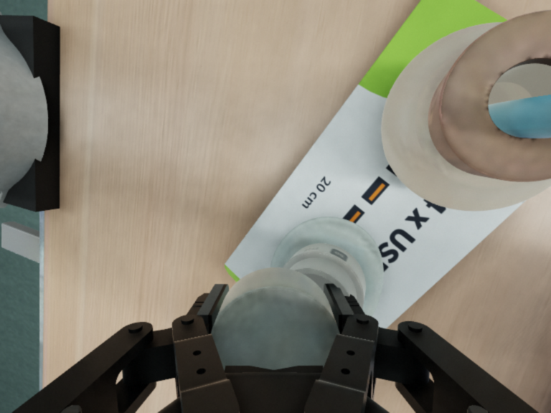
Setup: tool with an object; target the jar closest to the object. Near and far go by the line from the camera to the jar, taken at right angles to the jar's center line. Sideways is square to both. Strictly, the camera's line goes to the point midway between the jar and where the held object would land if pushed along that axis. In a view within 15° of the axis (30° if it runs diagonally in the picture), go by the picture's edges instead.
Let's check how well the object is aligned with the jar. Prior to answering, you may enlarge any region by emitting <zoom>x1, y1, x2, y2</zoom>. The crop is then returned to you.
<zoom>160, 150, 400, 390</zoom>
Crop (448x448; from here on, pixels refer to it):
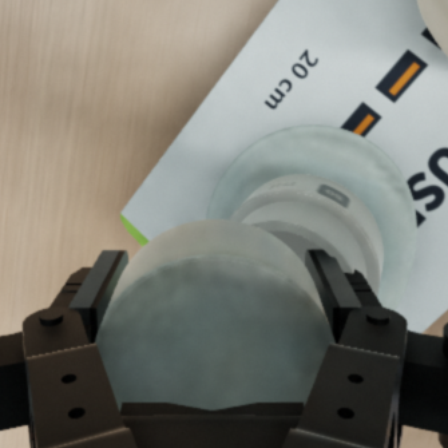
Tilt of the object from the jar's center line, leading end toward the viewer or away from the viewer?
away
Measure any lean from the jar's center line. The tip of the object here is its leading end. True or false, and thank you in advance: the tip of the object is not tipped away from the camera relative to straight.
False
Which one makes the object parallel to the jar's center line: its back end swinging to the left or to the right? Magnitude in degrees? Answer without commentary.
left, 16°
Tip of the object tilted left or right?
Left
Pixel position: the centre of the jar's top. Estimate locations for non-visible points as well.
(281, 295)
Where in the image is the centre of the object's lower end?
(215, 320)
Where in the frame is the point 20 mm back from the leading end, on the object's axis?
(215, 366)
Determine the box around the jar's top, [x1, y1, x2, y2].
[209, 221, 360, 367]
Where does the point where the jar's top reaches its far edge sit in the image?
(246, 353)
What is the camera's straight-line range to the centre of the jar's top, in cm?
17.3 cm
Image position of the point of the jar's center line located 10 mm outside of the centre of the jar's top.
(273, 312)
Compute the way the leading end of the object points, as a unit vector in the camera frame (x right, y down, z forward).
[0.01, -0.14, 0.99]
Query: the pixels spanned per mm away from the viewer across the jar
3.1
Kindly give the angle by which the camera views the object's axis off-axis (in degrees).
28°
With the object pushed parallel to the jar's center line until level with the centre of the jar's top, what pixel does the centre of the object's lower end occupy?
(241, 281)
